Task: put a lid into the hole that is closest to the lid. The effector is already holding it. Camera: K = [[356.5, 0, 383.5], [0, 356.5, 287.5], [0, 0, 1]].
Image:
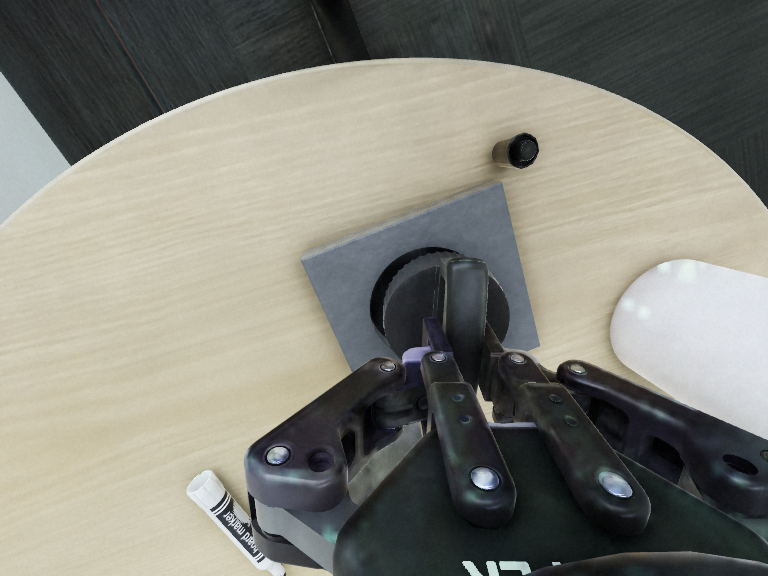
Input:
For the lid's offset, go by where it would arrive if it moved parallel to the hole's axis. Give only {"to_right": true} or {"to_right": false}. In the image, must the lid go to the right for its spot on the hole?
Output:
{"to_right": false}

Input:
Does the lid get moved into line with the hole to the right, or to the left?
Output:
left

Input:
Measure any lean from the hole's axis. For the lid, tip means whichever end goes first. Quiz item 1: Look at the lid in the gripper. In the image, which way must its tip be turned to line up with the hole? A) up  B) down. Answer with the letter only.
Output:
B

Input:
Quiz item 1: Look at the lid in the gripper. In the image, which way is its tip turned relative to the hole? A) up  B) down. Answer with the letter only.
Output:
A

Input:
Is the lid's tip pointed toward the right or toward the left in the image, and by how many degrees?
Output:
Toward the right, 8°

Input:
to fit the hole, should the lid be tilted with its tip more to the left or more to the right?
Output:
left

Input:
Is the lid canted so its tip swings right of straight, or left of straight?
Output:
Right

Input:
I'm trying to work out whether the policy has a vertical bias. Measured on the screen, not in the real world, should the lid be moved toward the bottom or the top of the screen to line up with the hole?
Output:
Bottom

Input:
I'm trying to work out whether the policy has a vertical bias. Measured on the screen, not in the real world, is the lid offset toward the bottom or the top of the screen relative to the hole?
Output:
Top

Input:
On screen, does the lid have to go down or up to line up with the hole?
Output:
Down
